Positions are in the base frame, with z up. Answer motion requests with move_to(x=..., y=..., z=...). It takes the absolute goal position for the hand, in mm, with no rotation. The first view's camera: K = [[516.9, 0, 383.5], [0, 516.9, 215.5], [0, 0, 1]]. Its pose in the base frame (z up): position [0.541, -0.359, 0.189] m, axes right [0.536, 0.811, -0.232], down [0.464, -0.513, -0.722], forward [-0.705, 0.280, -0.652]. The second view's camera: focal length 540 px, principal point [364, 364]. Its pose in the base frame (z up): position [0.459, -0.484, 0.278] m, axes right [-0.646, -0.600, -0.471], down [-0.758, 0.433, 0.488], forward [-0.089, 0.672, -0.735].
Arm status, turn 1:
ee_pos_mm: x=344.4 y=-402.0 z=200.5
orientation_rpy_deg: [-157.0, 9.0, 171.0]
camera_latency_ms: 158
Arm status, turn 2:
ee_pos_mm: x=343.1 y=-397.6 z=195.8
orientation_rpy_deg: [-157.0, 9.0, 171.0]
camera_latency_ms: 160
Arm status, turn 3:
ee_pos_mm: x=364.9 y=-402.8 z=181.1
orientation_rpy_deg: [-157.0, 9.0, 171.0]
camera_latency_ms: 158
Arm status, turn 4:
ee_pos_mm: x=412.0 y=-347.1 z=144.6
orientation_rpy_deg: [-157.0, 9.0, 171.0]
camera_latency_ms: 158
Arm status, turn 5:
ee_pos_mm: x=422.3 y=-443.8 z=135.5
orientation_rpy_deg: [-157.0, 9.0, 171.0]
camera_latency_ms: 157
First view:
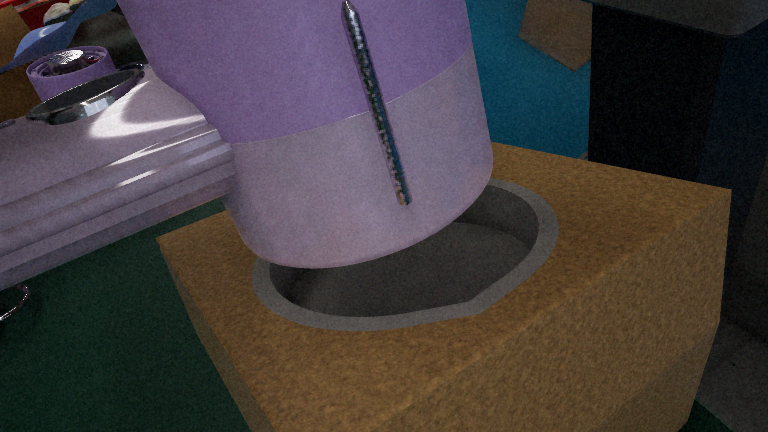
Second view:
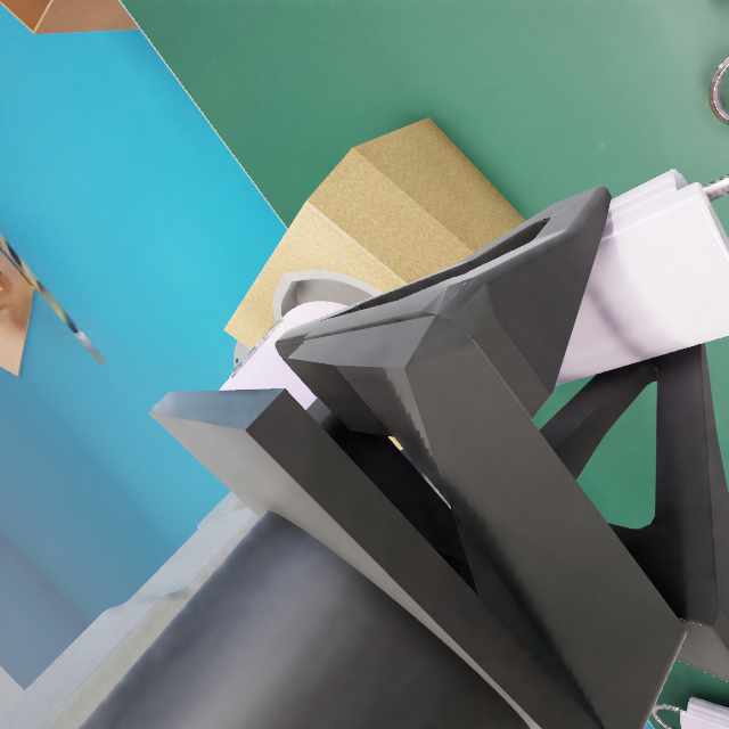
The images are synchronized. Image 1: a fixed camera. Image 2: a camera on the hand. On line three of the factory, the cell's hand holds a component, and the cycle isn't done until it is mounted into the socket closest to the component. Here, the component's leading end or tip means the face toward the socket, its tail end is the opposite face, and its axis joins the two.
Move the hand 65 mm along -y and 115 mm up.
move_to(x=422.3, y=-508.8, z=250.5)
